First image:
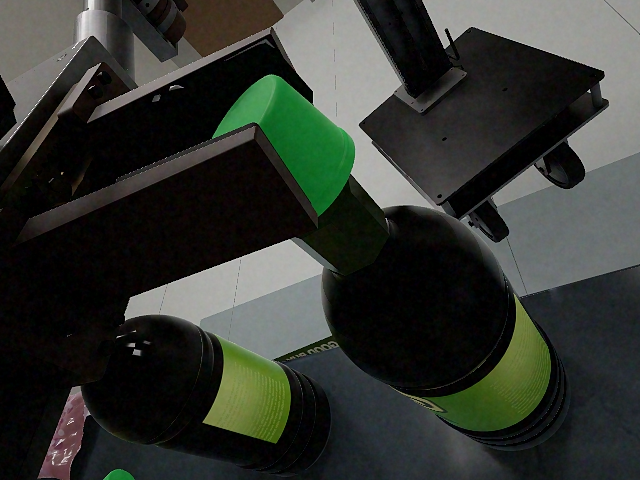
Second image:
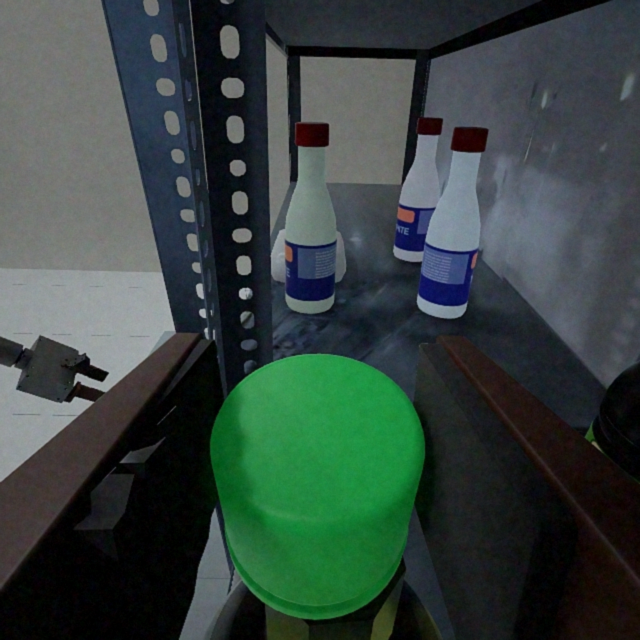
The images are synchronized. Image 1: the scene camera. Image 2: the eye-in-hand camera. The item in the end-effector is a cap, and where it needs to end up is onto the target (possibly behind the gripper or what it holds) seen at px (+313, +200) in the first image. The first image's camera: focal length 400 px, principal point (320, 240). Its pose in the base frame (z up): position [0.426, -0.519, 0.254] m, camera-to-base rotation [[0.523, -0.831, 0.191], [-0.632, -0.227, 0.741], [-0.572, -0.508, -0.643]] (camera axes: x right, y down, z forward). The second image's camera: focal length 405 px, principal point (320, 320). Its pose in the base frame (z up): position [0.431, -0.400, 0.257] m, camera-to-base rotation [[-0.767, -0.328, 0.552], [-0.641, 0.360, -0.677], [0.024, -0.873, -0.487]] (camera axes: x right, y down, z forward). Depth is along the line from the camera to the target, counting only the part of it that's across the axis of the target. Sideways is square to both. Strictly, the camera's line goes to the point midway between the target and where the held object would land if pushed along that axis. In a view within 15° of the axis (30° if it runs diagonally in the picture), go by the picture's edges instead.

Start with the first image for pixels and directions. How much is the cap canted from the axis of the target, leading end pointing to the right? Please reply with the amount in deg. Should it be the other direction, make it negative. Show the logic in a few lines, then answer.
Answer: Leading end at (312, 180)
20 mm back along its center line: (254, 135)
If it were straight, that would be at (263, 129)
The difference has a component of 10.8 px to the left
At about 4.2 px/mm, that's 10.8 / 4.2 = 2.6 mm
Its back end leans asin(2.6 / 20) = 7° that way, so its leading end points to the right
Answer: 7

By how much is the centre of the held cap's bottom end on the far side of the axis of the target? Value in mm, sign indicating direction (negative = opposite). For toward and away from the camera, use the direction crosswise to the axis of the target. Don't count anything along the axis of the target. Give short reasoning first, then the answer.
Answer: The first image: leading end at (312, 180), target at (313, 200)
The second image: leading end at (316, 514), target at (332, 544)
Let g be the gap along the axis, d the offset away from the first image's camera, and s the offset to the right in the first image
s ≈ 3.7 mm
In the first image it looks 3.9 mm out along the axis: 0.81 g + 0.58 d - 0.01 s = 3.9
In the second image it looks 4.2 mm out along the axis: 0.53 g - 0.49 d + 0.69 s = 4.2
Solving: g = 4.1 mm, d = 1.1 mm
Answer: 1.1

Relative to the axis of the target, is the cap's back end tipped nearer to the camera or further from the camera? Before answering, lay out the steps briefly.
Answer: If it were straight, the cap would be seen about 57° from end-on
It's seen about 62° from end-on
Its back end leans 62 - 57 = 5° further from the camera, so its leading end points nearer to the camera
Answer: further
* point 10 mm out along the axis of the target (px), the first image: (290, 177)
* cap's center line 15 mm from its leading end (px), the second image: (317, 464)
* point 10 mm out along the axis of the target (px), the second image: (334, 506)
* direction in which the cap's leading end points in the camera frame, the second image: [-0.01, 0.79, 0.62]
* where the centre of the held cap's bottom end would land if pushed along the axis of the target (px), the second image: (316, 529)
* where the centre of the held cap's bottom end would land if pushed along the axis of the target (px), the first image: (321, 189)
